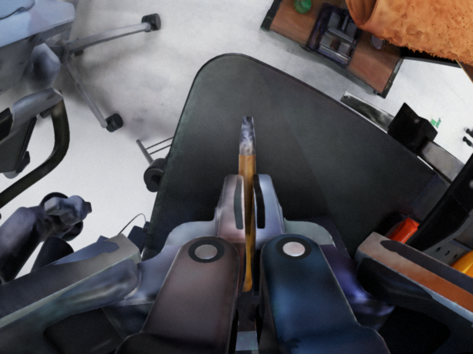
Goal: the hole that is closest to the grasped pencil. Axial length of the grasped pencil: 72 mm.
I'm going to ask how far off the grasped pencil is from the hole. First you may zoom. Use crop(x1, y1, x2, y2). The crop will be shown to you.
crop(180, 200, 320, 340)
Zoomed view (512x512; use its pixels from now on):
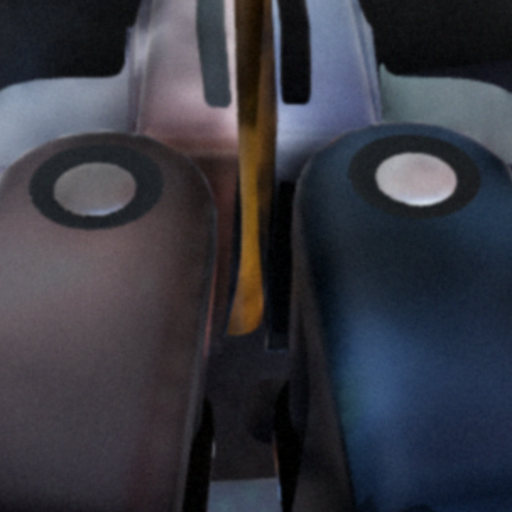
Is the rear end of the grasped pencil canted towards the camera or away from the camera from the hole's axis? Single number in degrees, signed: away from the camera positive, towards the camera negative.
+12
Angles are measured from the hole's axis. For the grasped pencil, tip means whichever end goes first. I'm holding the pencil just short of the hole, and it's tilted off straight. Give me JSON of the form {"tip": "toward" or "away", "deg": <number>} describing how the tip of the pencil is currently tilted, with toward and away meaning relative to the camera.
{"tip": "toward", "deg": 12}
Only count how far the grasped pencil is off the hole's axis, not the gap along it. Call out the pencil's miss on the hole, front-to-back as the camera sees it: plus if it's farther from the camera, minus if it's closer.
+8 mm
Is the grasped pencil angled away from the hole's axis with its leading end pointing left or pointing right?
Left
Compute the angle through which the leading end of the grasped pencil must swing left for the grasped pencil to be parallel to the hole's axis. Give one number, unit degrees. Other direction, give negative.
-9
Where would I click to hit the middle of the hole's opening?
x=280, y=410
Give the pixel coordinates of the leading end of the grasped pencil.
x=236, y=322
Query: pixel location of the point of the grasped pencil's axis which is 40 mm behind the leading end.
x=243, y=24
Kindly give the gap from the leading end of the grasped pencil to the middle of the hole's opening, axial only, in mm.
9 mm
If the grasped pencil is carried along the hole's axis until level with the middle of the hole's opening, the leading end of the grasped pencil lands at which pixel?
x=244, y=360
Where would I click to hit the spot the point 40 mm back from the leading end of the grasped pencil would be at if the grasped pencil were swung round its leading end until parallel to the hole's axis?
x=185, y=76
